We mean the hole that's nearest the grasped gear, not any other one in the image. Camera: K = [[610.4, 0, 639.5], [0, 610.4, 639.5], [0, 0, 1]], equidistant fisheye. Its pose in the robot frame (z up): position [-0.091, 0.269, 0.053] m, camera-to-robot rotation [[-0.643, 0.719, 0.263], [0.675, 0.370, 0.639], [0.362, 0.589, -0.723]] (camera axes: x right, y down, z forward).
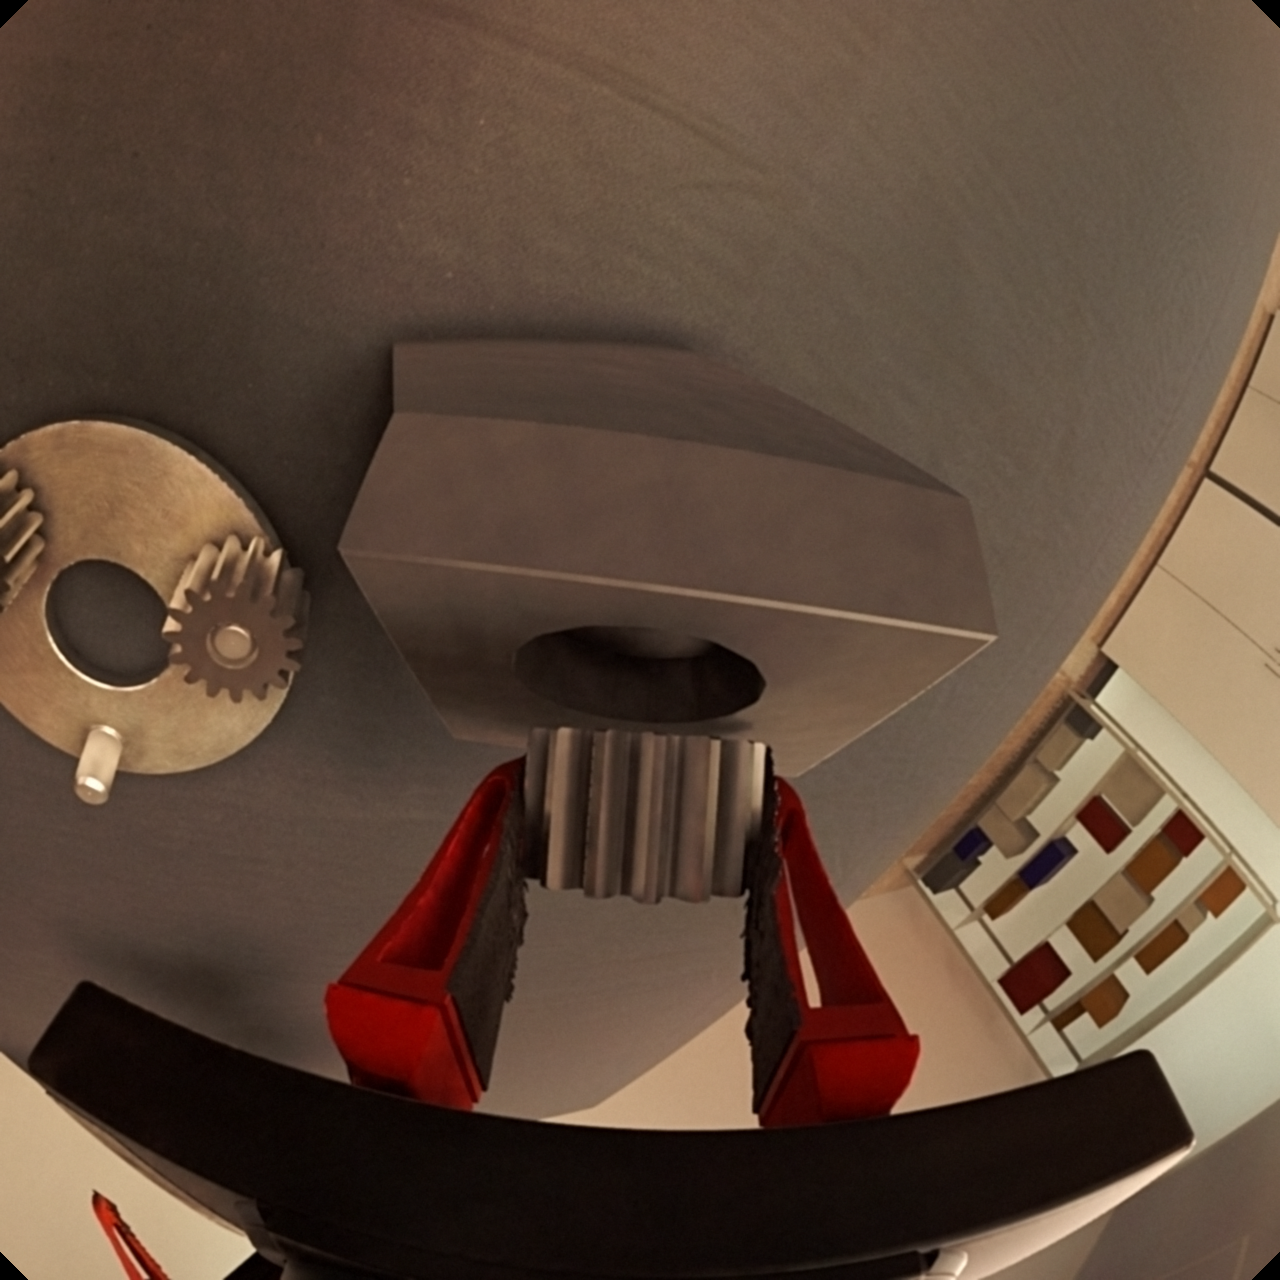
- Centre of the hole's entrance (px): (637, 683)
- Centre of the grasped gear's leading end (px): (646, 738)
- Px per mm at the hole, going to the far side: 2.0
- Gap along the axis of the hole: 9.3 mm
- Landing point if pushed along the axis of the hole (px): (650, 690)
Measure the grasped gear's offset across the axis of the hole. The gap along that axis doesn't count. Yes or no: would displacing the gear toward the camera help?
Yes
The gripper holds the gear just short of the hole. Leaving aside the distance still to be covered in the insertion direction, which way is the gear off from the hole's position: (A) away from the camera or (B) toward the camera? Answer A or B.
A
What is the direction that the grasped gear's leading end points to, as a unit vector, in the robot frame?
[-0.69, -0.18, -0.70]
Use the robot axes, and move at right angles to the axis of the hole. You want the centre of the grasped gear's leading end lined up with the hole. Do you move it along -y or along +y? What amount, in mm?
-y, 4.0 mm
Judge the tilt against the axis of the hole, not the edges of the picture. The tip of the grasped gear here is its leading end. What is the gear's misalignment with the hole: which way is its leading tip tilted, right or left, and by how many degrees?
Left, 2 degrees
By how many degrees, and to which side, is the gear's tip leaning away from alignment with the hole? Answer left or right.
2 degrees, left
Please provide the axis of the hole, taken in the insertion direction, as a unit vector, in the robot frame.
[-0.59, 0.00, -0.81]
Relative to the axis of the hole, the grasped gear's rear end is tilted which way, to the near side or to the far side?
Far side
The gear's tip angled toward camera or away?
toward
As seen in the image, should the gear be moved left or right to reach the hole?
Left
